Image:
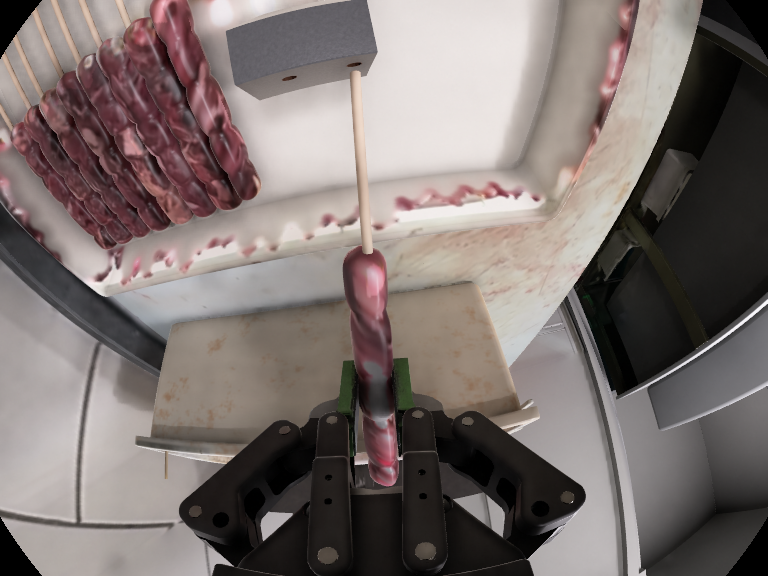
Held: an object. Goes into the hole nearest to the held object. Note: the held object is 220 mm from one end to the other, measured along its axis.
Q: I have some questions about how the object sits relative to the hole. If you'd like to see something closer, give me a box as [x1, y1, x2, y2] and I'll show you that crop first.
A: [310, 30, 410, 130]
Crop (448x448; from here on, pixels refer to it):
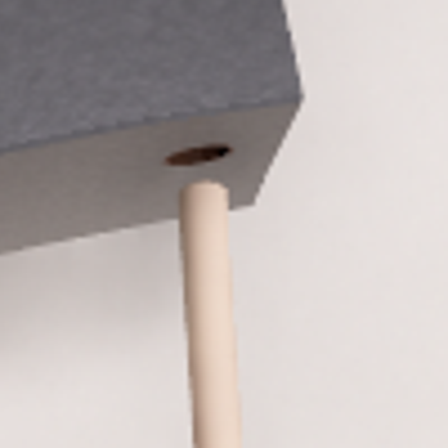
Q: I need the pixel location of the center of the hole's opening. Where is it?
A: [198, 155]
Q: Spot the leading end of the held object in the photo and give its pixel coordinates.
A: [201, 187]
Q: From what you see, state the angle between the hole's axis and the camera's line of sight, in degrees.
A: 75
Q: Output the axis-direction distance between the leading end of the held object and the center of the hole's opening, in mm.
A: 3
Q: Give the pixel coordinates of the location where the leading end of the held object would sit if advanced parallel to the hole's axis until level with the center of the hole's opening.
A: [195, 155]
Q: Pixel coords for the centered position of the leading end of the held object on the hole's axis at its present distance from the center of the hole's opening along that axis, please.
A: [205, 187]
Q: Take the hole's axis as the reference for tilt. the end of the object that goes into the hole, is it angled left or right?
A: right
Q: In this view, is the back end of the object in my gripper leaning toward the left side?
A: Yes
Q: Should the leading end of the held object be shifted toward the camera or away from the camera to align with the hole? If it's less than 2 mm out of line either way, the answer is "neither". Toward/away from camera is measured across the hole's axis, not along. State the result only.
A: neither
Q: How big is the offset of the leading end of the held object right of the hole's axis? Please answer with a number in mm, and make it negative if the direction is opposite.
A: 0
